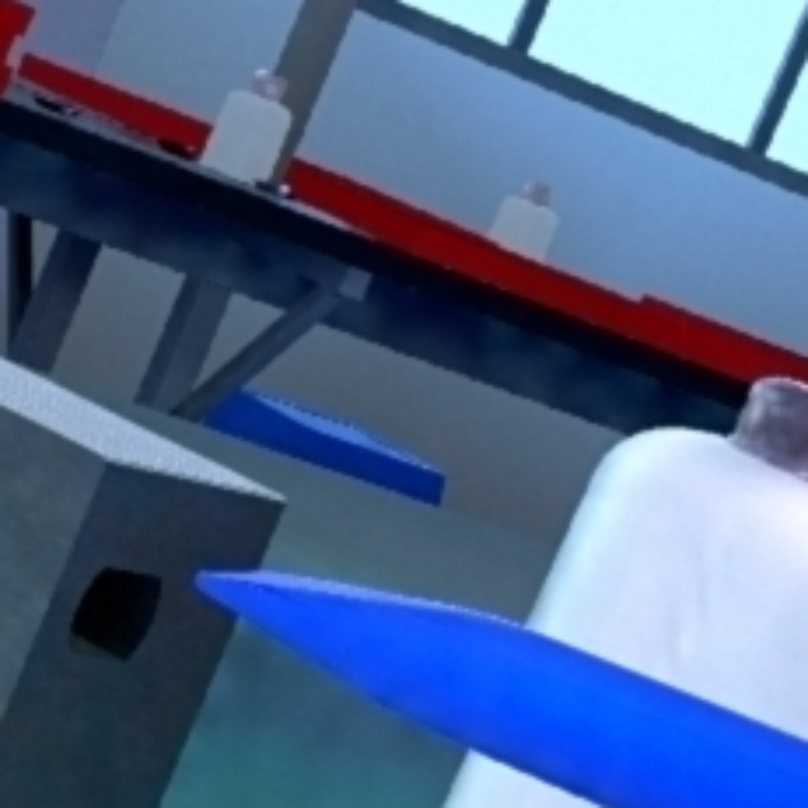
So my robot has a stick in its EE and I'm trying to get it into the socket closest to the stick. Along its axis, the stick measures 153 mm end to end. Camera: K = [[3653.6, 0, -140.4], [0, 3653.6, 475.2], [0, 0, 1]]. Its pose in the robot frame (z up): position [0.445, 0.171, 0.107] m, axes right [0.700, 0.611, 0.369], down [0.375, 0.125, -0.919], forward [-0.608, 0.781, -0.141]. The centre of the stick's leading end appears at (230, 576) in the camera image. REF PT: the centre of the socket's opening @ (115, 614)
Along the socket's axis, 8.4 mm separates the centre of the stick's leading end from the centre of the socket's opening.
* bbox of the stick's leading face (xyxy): [188, 567, 272, 586]
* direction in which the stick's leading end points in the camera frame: [-0.68, -0.30, 0.67]
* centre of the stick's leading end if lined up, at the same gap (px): (209, 665)
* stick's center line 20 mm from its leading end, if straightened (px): (475, 702)
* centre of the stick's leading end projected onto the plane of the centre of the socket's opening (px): (134, 527)
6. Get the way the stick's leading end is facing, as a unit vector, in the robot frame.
[-1.00, 0.07, -0.07]
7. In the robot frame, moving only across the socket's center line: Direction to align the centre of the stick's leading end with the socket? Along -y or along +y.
+y
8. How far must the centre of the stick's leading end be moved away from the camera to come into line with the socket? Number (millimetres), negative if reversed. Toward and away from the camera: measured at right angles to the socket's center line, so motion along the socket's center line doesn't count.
3
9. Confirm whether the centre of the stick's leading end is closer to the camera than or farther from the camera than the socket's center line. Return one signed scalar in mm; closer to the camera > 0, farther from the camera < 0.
3
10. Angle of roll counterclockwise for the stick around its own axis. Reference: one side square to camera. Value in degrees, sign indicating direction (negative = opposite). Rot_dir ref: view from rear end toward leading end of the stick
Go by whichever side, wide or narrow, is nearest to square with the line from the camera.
14
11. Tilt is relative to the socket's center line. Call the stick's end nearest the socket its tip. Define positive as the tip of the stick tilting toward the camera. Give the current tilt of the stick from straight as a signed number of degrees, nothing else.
-4
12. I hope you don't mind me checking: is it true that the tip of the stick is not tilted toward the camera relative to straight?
Yes
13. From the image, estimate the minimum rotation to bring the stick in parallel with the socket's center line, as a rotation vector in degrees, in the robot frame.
[0, 4, 4]
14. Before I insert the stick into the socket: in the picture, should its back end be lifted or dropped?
Dropped
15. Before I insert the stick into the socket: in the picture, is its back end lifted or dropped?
Lifted
